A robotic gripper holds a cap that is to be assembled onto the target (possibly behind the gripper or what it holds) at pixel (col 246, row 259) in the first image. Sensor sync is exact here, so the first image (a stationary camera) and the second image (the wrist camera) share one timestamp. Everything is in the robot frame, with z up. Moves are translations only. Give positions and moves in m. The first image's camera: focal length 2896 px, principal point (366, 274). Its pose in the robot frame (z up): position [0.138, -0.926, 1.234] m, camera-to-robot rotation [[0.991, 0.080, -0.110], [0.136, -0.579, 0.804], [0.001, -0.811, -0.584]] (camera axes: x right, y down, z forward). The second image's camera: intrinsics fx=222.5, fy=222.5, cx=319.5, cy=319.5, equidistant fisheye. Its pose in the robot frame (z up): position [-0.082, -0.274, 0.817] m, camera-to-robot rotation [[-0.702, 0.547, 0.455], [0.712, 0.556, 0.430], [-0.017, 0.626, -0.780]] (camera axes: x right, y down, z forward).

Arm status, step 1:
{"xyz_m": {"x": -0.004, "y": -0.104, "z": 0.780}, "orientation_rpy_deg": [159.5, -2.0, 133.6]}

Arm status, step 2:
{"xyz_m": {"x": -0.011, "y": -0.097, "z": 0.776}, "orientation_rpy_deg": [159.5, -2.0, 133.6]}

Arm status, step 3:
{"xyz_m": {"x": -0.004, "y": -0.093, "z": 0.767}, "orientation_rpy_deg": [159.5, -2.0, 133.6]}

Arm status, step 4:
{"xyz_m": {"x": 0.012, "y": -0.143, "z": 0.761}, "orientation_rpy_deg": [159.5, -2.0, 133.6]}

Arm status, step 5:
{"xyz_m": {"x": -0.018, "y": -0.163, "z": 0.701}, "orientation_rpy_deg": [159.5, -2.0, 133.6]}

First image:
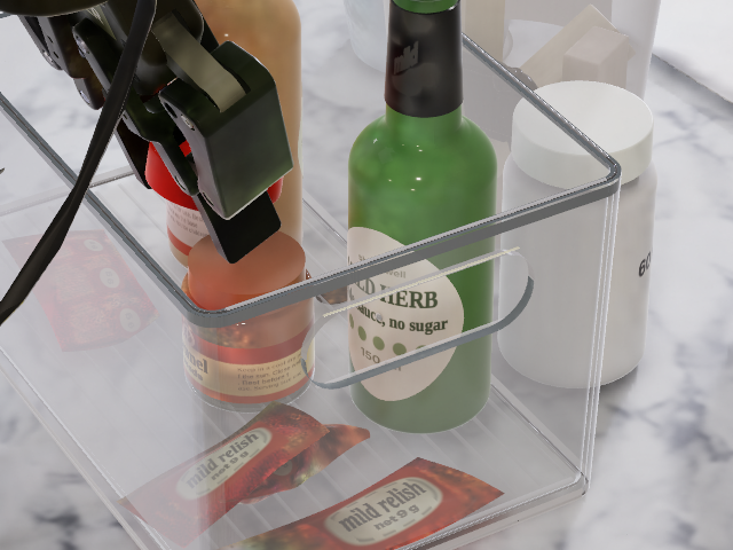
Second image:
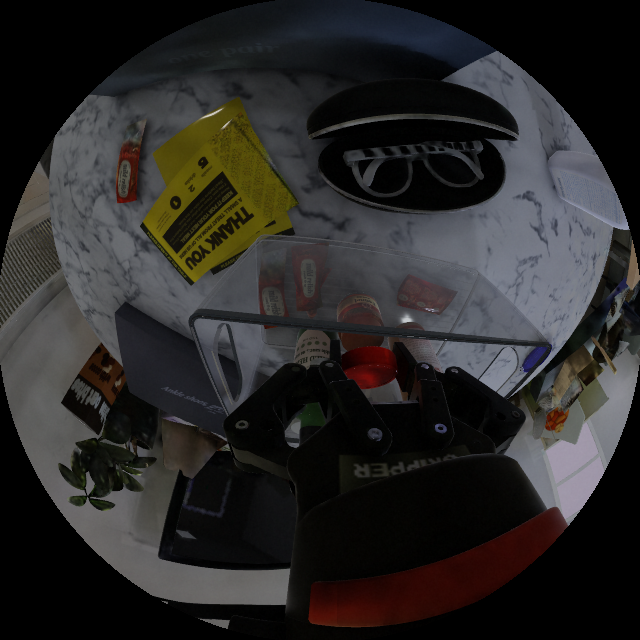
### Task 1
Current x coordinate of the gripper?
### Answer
-0.018 m
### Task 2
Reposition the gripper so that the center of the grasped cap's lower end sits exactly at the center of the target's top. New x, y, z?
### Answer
{"x": -0.010, "y": -0.149, "z": 0.661}
